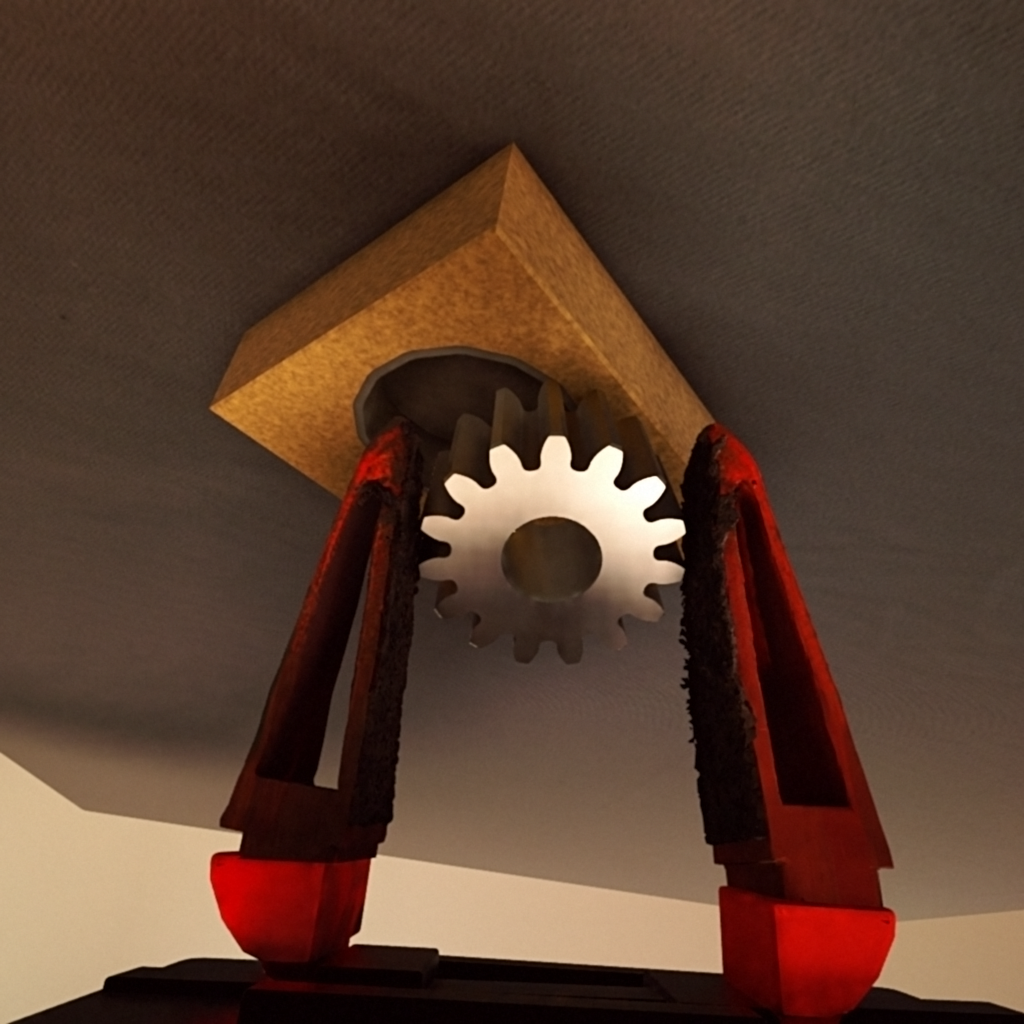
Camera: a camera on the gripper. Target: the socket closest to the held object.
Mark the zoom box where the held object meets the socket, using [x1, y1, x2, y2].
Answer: [230, 150, 840, 760]
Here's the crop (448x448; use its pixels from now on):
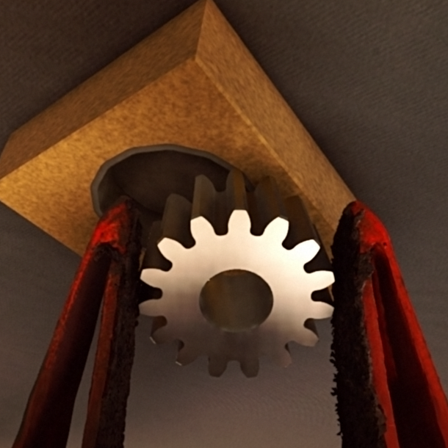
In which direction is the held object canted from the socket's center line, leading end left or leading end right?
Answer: left
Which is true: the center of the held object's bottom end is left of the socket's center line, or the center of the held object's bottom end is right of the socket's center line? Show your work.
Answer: Leading end at (232, 249), socket at (176, 209)
Gap along the axis ≈ 13.2 mm
Pushed straight in, it lands at (236, 209)
Its miss has a component of 59.6 px right
Scale that way ≈ 3.68 px/mm
Offset = 59.6 / 3.68 = 16.2 mm
Final answer: right
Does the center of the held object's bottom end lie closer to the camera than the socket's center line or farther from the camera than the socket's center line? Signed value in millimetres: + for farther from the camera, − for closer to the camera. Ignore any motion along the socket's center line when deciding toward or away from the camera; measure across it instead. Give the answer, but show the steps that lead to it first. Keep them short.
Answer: Leading end at (232, 249), socket at (176, 209)
Gap along the axis ≈ 13.2 mm
Pushed straight in, it lands at (236, 209)
Its miss has a component of 8.5 px closer to the camera
Scale that way ≈ 2.41 px/mm
Offset = 8.5 / 2.41 = 3.5 mm
Final answer: -3.5
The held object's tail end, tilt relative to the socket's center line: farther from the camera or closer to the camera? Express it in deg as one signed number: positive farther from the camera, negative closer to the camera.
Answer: -27
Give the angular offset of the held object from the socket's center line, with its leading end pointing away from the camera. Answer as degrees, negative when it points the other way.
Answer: 27
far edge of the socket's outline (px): (173, 255)
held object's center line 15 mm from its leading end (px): (234, 278)
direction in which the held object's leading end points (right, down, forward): [0.02, -0.47, 0.88]
